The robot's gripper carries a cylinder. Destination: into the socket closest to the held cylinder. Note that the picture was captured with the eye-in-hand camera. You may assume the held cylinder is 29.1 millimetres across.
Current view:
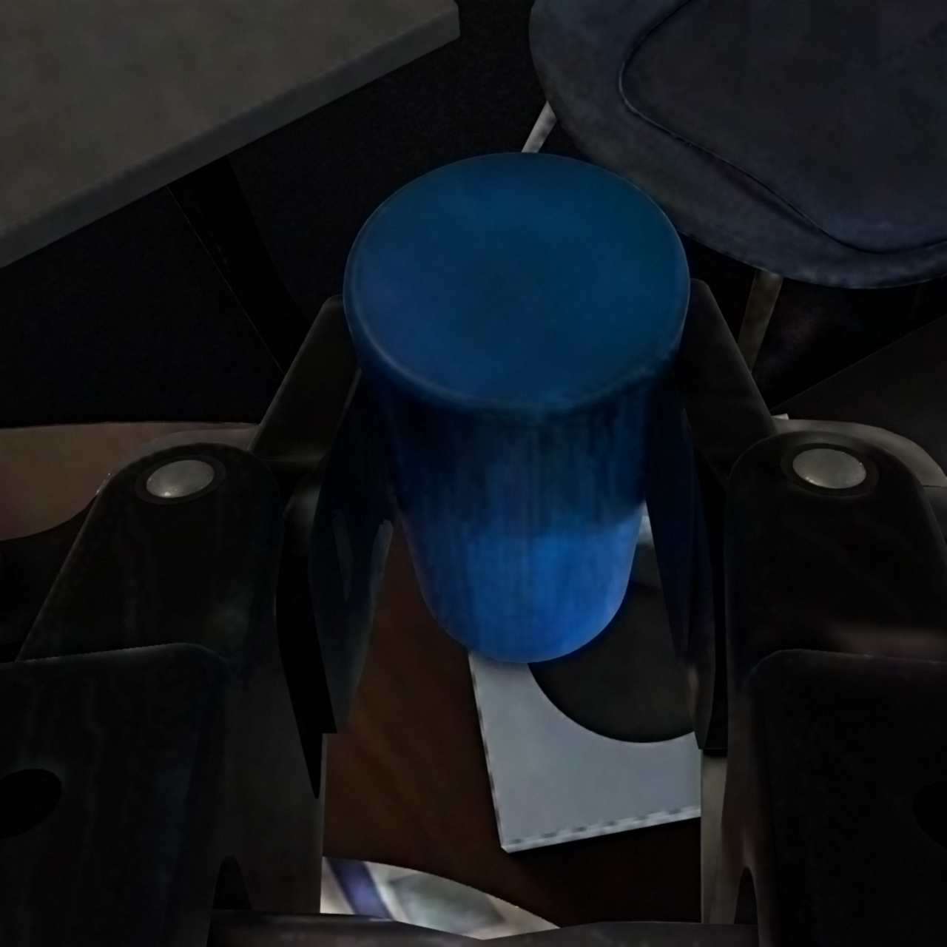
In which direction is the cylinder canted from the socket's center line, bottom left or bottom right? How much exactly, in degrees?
right, 2°
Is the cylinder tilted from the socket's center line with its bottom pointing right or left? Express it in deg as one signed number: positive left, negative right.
-2
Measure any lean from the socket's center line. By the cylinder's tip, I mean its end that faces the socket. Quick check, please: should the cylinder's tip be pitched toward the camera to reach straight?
No
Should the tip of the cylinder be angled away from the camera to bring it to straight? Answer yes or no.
yes
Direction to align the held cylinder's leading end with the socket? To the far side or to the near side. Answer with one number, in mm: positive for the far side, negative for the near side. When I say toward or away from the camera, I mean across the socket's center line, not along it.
-3.6
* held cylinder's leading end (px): (522, 563)
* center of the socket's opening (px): (635, 623)
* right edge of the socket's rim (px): (753, 647)
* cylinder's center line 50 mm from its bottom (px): (516, 340)
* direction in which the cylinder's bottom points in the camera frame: [0.06, 0.49, 0.87]
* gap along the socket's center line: 5.2 mm
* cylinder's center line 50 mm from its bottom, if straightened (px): (520, 397)
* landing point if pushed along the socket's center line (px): (522, 574)
